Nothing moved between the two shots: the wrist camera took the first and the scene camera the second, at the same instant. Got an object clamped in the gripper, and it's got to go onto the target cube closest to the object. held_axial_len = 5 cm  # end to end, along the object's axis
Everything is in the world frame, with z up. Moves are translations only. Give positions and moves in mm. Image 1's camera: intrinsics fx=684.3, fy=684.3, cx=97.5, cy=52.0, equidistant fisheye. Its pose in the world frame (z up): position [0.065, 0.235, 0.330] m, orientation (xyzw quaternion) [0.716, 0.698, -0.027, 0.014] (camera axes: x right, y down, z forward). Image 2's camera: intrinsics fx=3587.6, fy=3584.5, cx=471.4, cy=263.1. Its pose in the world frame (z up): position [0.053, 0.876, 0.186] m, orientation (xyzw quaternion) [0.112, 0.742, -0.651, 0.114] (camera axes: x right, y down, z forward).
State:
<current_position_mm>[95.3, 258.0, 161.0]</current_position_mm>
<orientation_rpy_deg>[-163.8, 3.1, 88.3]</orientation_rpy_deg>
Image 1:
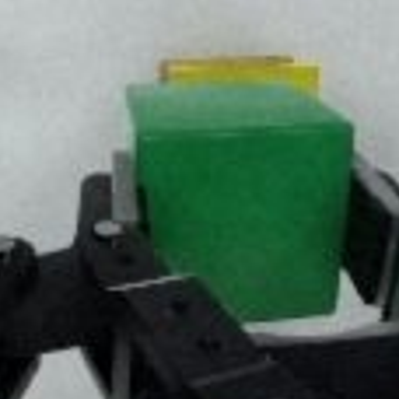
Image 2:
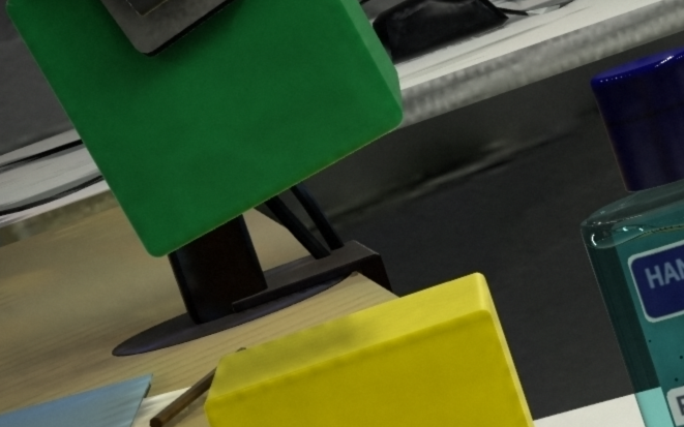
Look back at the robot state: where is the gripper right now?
[95.3, 258.0, 161.0]
